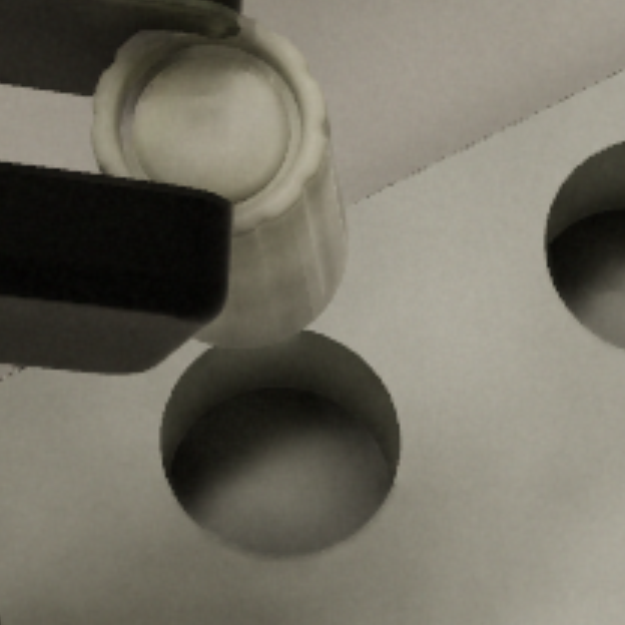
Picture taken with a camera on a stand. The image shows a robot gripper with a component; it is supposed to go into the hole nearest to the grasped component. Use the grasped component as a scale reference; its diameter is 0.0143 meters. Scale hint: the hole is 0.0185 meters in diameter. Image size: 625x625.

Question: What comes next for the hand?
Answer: Tilt the component's upper end 3° to the right and 5° away from the viewer, pivoting on its leading end. Shift the component 3.0 mm to the right and 3.6 mm toward the viewer. Then slide it straight in.
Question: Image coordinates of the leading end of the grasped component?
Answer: (240, 243)
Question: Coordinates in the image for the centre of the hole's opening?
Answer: (281, 440)
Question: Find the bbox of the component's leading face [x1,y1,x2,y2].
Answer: [130, 138, 349, 349]
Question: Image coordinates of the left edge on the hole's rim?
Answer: (159, 438)
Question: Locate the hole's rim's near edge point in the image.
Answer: (280, 557)
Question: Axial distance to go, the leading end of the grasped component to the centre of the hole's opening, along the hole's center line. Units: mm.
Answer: 35.8 mm
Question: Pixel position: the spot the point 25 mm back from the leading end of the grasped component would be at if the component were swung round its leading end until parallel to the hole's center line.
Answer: (238, 100)
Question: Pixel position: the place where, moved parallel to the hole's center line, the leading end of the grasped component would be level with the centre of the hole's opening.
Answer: (242, 395)
